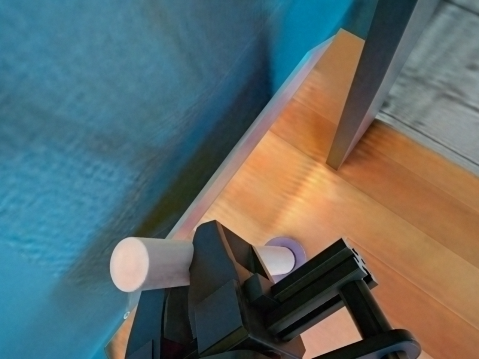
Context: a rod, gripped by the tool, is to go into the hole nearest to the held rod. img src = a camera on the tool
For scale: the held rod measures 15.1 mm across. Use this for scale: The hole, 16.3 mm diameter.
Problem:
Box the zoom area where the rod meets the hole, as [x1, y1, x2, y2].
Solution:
[230, 220, 330, 320]
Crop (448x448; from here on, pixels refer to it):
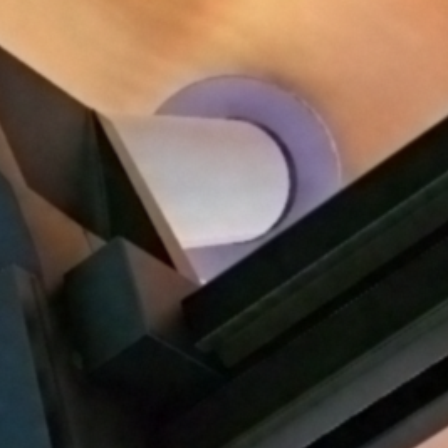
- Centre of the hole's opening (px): [234, 179]
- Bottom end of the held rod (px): [233, 180]
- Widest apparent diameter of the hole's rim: 129 px
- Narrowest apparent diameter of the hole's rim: 124 px
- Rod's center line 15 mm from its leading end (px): [186, 181]
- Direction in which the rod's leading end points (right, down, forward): [0.48, 0.19, 0.86]
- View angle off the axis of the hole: 4.5°
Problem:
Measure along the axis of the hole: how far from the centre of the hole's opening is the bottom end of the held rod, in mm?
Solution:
Unclear when looking along the axis: about 2 to 24 mm. A look from the side would settle it.
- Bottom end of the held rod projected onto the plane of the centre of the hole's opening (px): [236, 178]
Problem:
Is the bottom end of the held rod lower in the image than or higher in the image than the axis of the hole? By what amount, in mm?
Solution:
0 mm
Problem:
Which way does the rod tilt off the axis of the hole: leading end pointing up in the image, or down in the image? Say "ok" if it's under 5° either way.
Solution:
ok
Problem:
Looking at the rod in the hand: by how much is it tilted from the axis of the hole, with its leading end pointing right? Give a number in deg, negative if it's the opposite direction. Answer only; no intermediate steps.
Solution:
17.7
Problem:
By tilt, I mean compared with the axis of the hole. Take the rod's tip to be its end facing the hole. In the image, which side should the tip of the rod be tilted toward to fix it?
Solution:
Left
